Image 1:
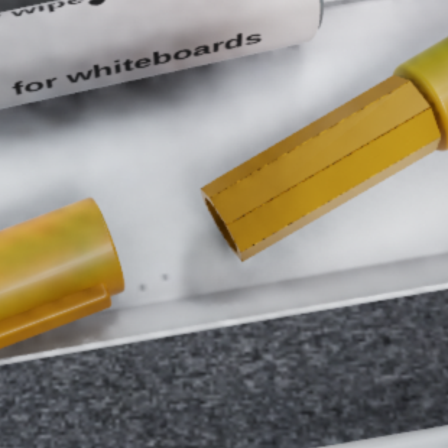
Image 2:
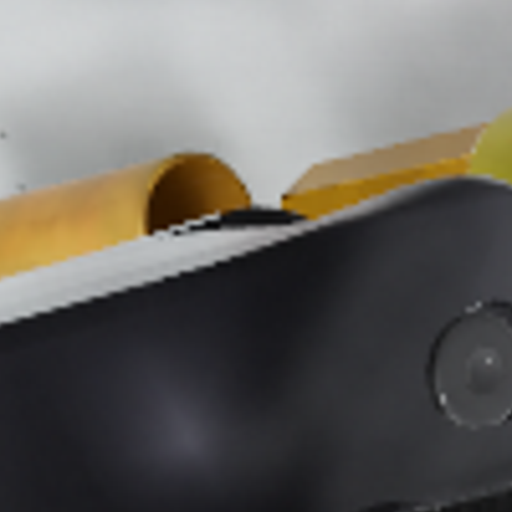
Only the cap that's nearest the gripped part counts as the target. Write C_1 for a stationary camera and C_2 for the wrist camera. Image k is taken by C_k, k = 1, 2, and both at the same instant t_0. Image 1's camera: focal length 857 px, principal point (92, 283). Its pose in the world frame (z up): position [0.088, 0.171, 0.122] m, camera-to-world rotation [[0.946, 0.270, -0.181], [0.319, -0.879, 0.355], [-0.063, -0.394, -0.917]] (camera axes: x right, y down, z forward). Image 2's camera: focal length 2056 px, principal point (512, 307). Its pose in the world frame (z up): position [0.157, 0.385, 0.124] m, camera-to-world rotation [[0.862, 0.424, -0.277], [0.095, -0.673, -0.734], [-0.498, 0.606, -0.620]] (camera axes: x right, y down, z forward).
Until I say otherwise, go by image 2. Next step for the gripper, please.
Tilt the gripped part's rear end 13° further from the camera, pivoting on its leading end. Shift the gripped part 2.7 mm toward the top of the picture and 2.1 mm nearer to the camera. Then guide it straight in.
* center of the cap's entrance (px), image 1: (107, 244)
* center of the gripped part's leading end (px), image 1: (221, 225)
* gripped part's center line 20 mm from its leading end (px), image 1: (329, 162)
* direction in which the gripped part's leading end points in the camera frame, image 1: [-0.86, 0.50, 0.06]
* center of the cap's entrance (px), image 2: (201, 226)
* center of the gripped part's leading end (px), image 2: (335, 228)
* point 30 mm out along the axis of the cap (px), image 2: (396, 190)
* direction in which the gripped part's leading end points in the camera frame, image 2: [-0.56, 0.06, 0.82]
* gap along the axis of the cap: 18.3 mm
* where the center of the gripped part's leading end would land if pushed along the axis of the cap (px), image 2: (220, 247)
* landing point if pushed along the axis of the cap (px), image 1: (115, 263)
